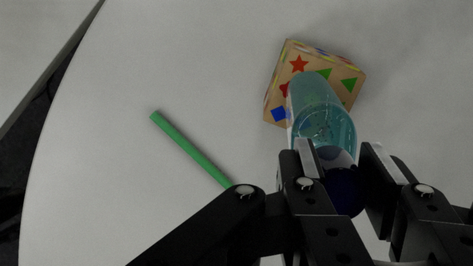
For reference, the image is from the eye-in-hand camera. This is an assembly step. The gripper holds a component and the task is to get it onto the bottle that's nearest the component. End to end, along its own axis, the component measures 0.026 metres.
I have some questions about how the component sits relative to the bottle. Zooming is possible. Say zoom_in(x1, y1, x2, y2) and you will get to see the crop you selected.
zoom_in(280, 130, 380, 230)
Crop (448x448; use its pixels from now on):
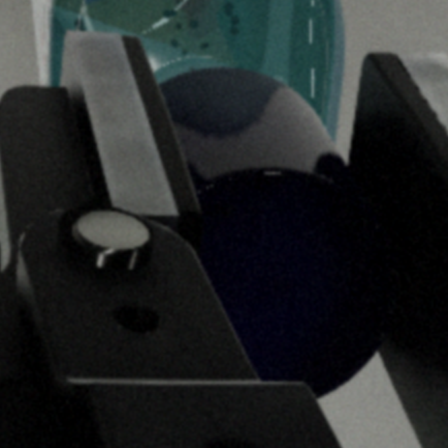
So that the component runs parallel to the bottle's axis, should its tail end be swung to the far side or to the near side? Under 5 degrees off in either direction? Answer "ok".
ok
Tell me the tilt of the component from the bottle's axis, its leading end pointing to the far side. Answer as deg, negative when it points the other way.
2
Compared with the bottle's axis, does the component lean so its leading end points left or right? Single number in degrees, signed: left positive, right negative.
1
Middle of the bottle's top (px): [205, 133]
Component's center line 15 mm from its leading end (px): [240, 238]
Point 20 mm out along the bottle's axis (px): [232, 221]
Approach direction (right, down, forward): [0.09, -0.35, 0.93]
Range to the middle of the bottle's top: 18.8 cm
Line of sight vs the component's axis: 24 degrees
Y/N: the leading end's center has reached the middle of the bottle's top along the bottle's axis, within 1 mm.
No
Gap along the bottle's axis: 9.2 mm
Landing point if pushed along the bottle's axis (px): [205, 134]
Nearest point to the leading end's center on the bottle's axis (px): [217, 171]
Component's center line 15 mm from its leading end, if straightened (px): [238, 243]
